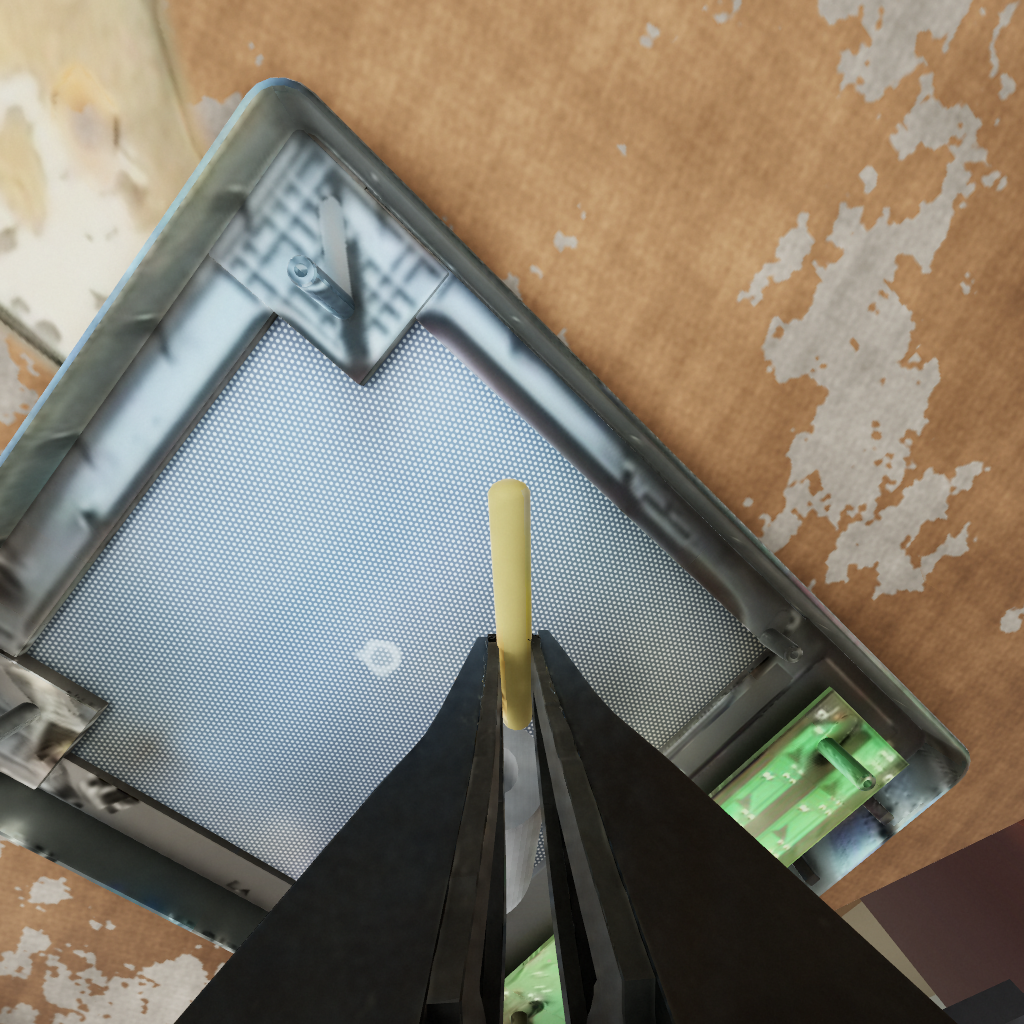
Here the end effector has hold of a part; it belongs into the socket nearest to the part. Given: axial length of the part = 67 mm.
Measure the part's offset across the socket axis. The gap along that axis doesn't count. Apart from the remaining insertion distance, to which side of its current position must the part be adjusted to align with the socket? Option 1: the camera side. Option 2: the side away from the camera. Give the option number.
1
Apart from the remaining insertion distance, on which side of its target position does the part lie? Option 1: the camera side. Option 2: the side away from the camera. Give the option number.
2
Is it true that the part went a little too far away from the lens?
Yes
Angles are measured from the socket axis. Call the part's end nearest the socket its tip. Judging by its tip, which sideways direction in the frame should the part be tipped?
Left
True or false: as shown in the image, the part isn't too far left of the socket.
True
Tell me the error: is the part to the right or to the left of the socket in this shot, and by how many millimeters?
To the right, 4.7 millimeters
